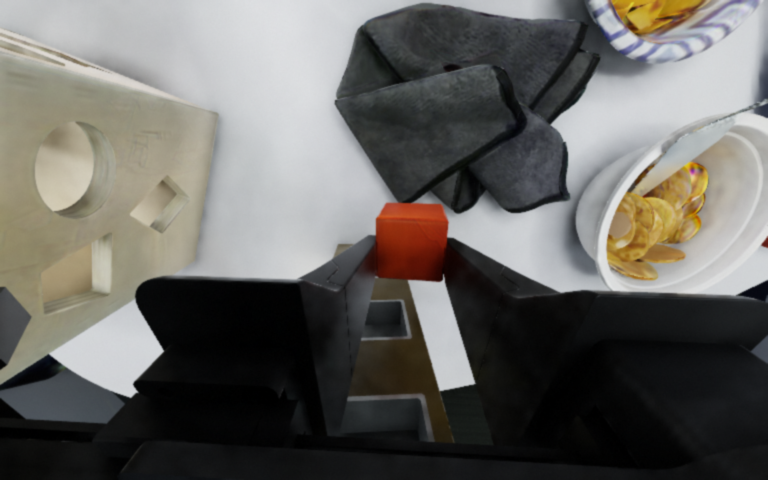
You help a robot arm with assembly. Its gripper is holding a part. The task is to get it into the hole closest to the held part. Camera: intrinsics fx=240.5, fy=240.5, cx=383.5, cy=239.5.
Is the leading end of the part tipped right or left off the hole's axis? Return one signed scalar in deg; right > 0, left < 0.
0
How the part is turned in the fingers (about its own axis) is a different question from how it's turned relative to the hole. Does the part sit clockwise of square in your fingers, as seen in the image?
Yes
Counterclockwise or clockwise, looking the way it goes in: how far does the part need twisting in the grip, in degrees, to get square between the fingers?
counterclockwise, 6 degrees
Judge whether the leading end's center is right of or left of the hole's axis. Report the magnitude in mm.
17 mm right
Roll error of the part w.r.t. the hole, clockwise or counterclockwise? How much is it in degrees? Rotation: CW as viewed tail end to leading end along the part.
11° clockwise
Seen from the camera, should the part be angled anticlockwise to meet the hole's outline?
Yes
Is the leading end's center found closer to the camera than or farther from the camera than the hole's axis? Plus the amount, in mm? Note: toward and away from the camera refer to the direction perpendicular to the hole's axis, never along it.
1 mm closer
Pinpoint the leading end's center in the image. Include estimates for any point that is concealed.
(410,266)
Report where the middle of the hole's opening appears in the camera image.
(375,317)
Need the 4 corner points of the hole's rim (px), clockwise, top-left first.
(349,302), (401,301), (408,336), (344,338)
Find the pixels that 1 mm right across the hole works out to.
1.8
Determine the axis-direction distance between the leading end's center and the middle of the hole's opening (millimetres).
32
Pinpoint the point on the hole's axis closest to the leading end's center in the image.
(375,264)
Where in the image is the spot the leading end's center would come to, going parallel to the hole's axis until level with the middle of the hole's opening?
(407,319)
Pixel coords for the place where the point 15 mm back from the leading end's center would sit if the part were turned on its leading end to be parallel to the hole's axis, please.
(411,237)
